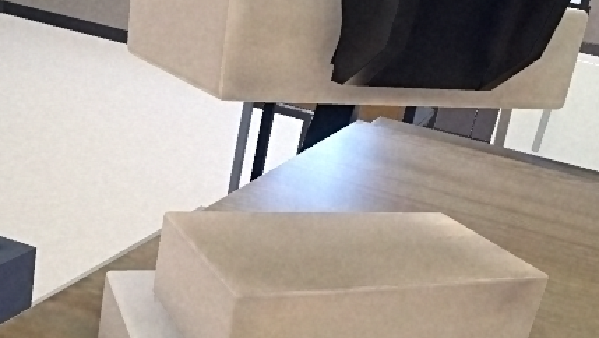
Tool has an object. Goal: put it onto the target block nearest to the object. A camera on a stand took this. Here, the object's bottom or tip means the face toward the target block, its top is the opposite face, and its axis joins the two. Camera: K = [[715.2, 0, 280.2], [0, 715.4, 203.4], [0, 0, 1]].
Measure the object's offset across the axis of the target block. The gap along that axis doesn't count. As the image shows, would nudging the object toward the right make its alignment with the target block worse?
No

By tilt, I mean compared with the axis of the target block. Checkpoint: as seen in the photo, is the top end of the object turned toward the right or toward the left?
left

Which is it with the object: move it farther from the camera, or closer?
Move it farther from the camera, 4.3 mm.

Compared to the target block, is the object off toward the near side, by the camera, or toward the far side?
Toward the near side, 4.3 mm.
